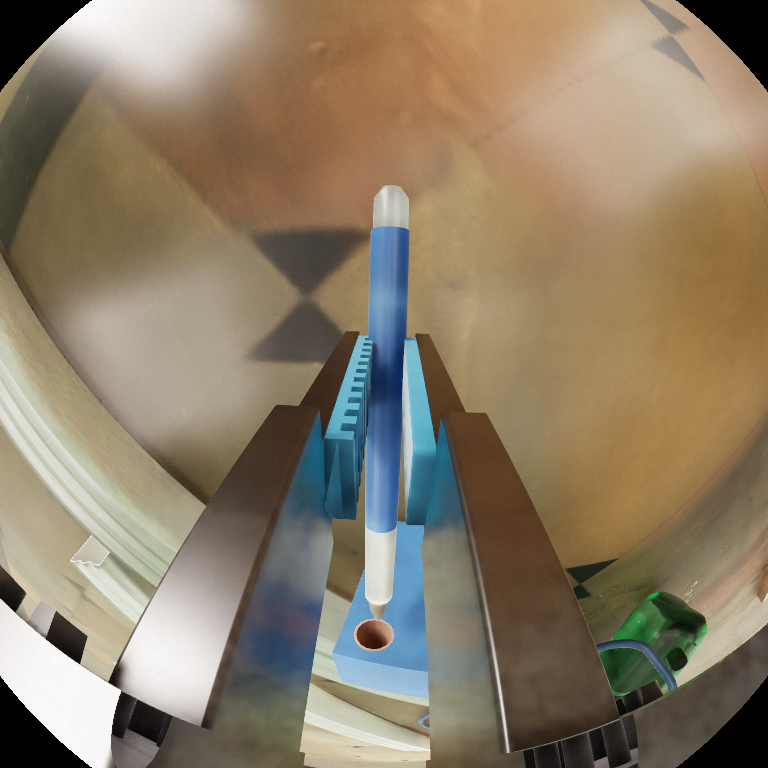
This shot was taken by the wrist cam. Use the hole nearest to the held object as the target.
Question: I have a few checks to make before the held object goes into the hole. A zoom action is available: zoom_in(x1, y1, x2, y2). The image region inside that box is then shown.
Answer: zoom_in(340, 560, 440, 660)
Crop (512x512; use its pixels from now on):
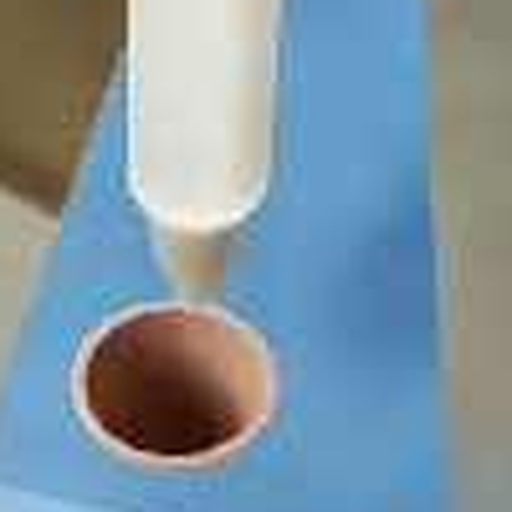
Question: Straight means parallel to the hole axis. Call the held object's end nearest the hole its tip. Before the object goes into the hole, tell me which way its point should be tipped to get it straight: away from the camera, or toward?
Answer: Away
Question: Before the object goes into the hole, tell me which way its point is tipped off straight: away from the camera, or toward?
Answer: Toward
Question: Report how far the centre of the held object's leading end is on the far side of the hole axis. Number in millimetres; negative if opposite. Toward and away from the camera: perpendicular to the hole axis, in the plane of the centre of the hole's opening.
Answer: 0.0
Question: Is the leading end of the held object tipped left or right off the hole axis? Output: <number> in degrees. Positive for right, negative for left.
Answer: -2.5
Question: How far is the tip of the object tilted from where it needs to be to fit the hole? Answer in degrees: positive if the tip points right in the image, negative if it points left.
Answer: -2.5°
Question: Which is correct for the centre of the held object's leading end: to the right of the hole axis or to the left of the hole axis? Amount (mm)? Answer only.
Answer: Right, 1.9 mm
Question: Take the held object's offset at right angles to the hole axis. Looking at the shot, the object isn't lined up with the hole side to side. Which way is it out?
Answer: Right
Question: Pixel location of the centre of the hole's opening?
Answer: [174, 381]
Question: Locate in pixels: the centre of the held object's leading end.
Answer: [193, 308]
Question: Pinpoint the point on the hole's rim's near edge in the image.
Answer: [178, 457]
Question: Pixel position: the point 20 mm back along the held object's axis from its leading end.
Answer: [198, 152]
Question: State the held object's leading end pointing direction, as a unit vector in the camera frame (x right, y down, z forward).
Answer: [-0.03, 0.97, 0.22]
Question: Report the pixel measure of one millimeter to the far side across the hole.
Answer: 9.8
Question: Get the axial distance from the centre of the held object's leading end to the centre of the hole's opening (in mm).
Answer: 13.8 mm
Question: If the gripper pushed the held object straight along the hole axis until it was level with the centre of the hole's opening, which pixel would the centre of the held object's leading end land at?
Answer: [196, 380]
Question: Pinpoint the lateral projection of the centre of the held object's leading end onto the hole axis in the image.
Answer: [169, 309]
